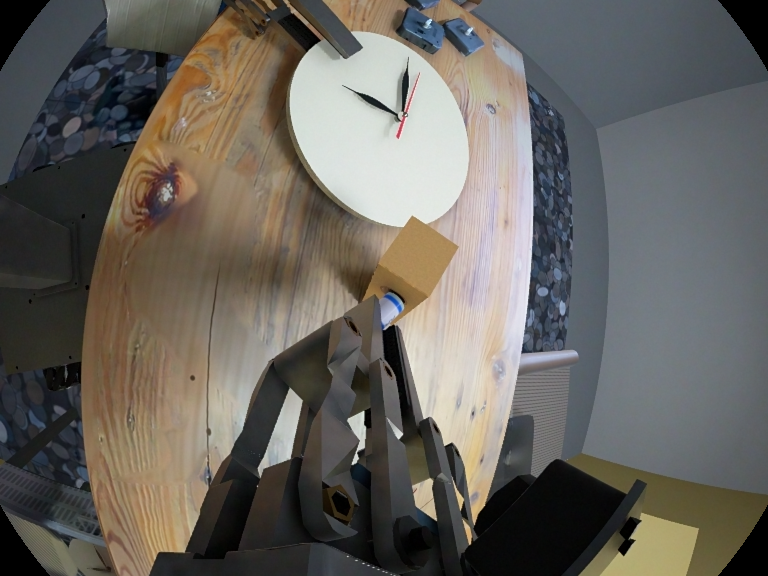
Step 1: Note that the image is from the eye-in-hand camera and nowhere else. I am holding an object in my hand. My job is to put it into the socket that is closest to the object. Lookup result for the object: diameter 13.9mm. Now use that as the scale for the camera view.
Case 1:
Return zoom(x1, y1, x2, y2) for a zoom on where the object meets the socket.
zoom(330, 260, 430, 360)
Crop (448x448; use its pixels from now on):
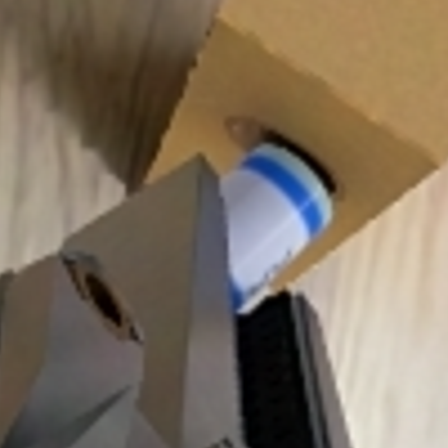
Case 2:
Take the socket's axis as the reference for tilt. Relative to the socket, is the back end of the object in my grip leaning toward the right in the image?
No
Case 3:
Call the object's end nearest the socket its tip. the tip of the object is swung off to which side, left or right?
right
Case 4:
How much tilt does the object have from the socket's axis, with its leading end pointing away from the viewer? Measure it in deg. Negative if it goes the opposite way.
+7.3
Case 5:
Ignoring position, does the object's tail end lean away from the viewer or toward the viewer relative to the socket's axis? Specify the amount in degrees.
Toward, 7.3°
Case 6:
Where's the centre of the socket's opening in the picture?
[284, 159]
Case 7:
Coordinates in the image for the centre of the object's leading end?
[295, 182]
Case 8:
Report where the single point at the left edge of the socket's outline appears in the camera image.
[234, 126]
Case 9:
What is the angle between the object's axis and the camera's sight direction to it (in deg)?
65.8°
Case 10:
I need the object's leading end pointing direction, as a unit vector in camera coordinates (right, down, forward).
[0.67, -0.62, 0.41]
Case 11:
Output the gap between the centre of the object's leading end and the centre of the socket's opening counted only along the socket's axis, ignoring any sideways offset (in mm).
2.9 mm
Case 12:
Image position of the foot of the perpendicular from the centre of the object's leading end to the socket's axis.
[273, 176]
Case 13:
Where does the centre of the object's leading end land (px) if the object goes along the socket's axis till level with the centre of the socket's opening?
[306, 165]
